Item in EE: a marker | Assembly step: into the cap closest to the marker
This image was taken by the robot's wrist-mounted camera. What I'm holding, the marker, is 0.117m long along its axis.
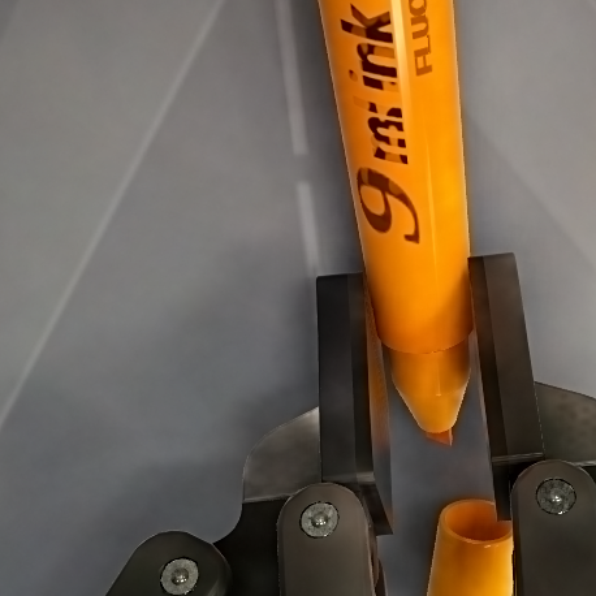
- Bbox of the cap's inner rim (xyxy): [445, 501, 512, 540]
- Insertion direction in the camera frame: [-0.08, 0.86, 0.50]
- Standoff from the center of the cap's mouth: 19.5 mm
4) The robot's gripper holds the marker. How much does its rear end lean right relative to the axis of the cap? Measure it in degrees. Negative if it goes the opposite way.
-9
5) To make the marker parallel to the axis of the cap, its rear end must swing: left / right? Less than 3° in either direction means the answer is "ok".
Right
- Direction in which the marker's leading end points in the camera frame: [0.10, 0.75, 0.65]
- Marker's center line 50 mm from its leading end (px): (413, 194)
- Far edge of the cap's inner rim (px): (480, 501)
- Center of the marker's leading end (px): (442, 442)
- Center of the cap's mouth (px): (478, 520)
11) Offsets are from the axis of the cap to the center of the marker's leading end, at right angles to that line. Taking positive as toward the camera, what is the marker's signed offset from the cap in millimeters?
+3.9 mm
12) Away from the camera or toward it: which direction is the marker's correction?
Away from the camera.
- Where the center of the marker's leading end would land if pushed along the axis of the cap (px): (434, 526)
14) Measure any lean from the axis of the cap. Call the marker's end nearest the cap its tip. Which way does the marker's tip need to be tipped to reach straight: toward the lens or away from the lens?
Toward the lens, by 11°.
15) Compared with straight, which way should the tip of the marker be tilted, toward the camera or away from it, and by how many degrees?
Toward the camera, 11°
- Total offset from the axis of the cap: 9.5 mm
